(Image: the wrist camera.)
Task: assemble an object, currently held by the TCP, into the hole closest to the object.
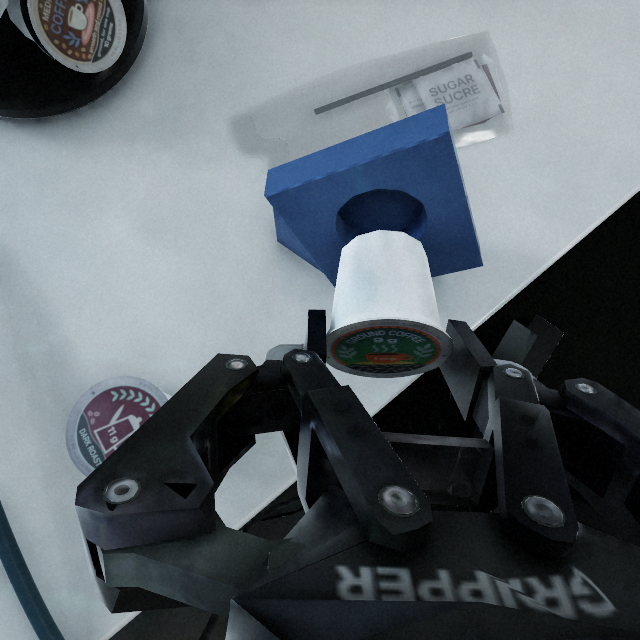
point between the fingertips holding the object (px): (381, 334)
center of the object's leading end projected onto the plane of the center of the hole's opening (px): (381, 235)
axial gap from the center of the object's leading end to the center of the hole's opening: 12.7 mm
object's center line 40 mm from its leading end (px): (384, 339)
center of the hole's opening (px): (380, 223)
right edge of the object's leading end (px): (426, 255)
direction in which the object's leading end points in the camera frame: [0.05, -0.86, 0.50]

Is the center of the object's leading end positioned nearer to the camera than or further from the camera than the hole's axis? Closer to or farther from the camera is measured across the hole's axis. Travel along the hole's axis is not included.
further

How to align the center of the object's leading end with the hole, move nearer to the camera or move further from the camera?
nearer

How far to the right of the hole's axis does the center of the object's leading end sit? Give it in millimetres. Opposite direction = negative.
0.2

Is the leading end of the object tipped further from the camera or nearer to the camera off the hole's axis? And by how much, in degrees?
0 degrees
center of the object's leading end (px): (382, 257)

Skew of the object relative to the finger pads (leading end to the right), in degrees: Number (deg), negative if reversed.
0
